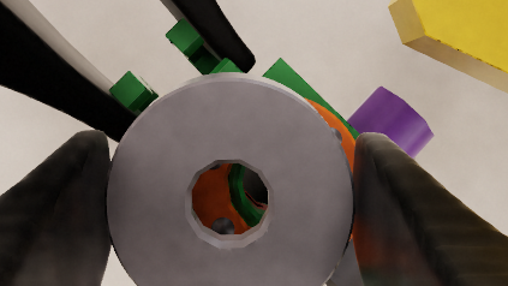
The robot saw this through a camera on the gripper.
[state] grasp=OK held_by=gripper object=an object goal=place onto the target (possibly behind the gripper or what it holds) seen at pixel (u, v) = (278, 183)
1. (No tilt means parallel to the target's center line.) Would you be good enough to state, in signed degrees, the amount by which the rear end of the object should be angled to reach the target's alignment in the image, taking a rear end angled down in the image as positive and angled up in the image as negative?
-11°
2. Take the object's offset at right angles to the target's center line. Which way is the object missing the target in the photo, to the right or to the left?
It's missing it to the left.
